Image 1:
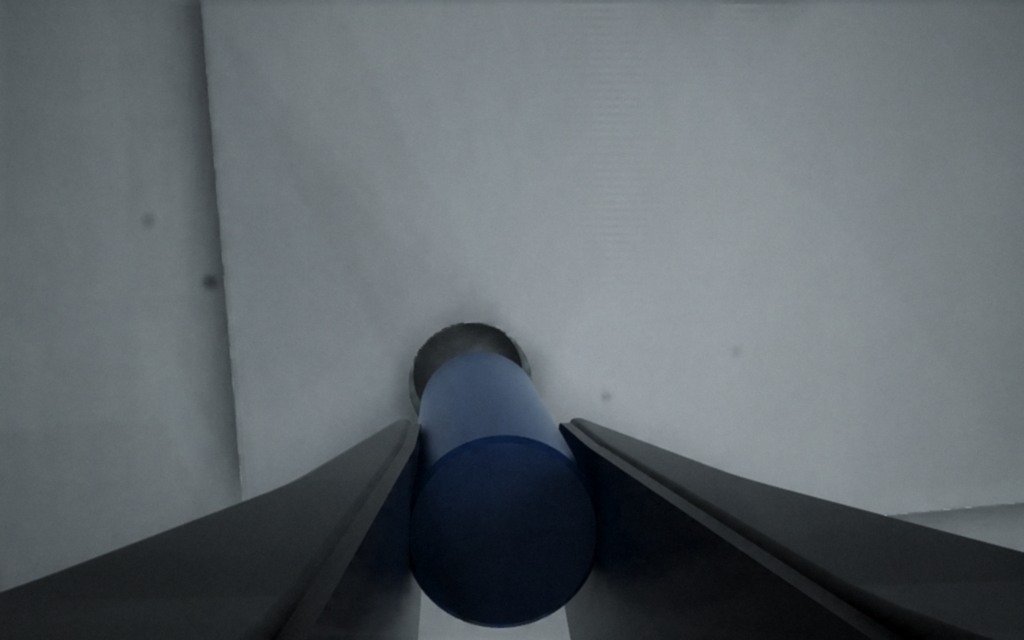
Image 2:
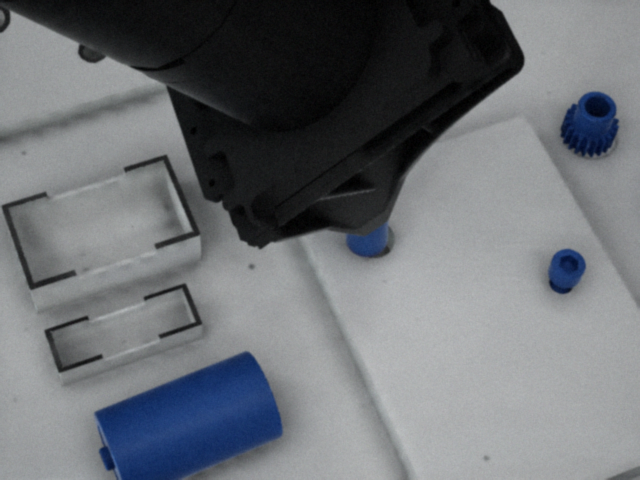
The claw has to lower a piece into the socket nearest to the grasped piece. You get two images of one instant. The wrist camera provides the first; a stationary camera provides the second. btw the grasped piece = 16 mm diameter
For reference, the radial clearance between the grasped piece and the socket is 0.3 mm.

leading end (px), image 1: (479, 409)
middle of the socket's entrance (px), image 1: (470, 383)
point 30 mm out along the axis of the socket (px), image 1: (478, 414)
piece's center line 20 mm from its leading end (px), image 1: (486, 445)
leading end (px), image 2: (366, 239)
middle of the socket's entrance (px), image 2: (372, 238)
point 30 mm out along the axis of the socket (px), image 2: (379, 196)
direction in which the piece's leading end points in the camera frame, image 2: [0.02, 0.49, 0.87]
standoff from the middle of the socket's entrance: 2.9 mm
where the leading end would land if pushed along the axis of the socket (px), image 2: (366, 243)
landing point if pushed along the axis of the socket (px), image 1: (478, 406)

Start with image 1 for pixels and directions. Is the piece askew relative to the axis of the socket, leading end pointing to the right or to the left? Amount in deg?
0°

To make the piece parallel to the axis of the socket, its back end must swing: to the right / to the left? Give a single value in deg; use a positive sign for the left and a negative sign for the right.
0

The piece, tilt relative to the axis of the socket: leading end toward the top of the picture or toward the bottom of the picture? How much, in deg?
up, 4°

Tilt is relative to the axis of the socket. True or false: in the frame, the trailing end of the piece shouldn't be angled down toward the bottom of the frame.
True

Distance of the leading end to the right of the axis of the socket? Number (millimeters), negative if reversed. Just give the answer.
1.1

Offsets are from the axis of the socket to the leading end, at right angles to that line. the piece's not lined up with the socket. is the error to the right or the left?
to the right

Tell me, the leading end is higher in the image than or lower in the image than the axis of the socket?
lower

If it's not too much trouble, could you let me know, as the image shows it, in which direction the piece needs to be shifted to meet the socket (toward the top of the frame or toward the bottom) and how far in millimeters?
Toward the top of the frame, 3.2 mm
